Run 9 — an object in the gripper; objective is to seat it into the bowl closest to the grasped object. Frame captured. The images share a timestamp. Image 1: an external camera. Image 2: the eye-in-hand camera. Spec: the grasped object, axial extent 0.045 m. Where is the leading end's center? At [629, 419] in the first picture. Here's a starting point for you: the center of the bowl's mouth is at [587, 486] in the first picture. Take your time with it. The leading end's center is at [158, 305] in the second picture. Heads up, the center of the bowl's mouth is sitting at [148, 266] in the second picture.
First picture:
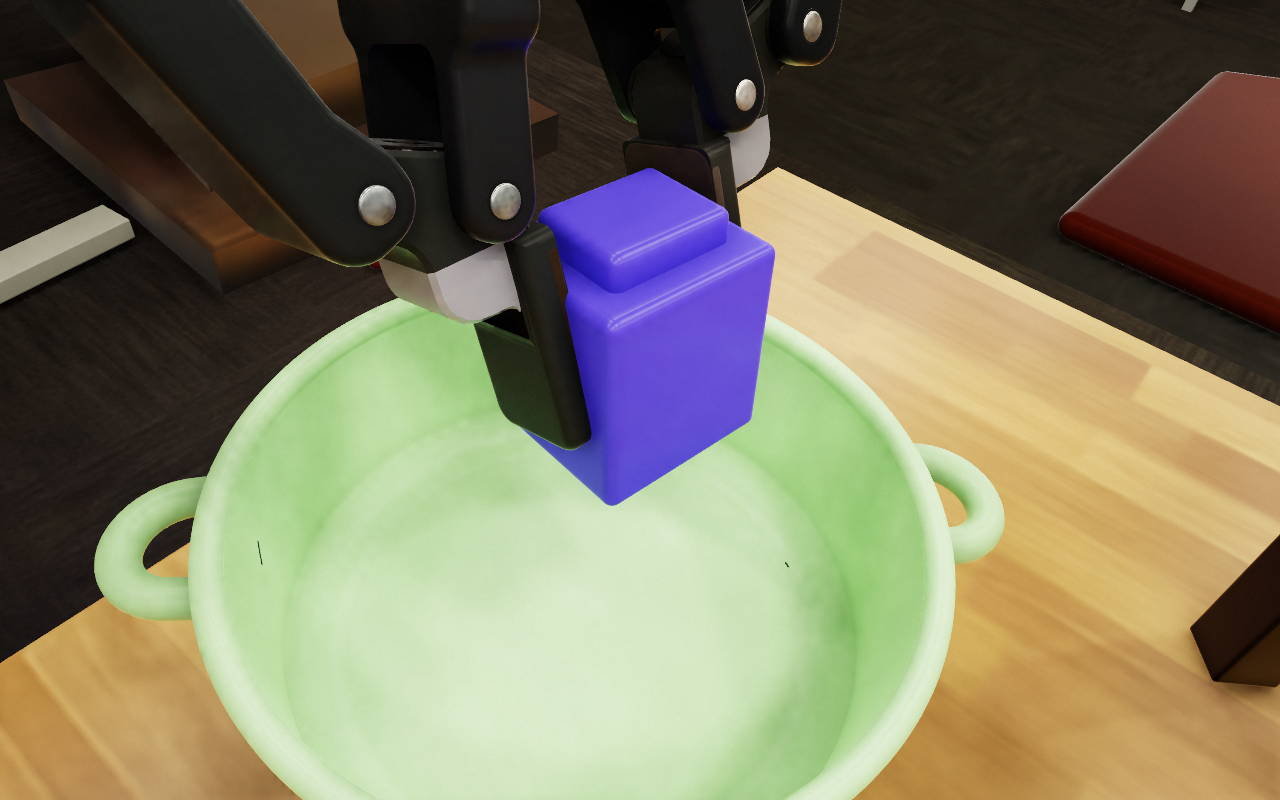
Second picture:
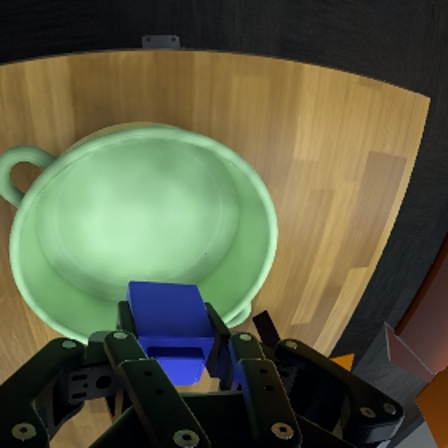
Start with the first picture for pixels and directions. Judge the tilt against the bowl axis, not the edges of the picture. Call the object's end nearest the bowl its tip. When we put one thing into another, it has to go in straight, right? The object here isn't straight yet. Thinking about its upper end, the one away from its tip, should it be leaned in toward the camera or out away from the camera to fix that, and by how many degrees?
In toward the camera, 3 degrees.
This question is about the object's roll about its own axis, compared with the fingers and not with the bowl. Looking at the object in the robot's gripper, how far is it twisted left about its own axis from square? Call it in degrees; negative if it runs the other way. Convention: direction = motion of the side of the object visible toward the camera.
3
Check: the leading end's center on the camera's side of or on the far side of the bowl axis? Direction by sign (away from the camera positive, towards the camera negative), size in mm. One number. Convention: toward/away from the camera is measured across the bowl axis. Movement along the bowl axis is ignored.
-3
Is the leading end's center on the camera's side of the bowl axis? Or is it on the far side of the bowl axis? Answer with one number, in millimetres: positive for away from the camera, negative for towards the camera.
-3
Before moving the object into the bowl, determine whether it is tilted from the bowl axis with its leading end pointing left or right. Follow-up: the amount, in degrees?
4 deg right
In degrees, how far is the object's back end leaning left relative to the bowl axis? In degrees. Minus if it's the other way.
4
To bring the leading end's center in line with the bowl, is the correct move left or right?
left
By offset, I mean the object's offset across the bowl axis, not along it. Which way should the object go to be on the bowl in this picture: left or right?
left
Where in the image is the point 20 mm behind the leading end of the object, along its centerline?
[631, 336]
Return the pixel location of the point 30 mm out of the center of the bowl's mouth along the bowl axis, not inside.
[595, 383]
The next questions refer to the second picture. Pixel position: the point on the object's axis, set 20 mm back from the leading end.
[164, 332]
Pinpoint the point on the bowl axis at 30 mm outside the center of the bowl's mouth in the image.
[156, 303]
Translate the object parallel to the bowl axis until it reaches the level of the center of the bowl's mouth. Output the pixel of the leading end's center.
[151, 276]
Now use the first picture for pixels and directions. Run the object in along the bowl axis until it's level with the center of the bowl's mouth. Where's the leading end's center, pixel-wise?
[619, 500]
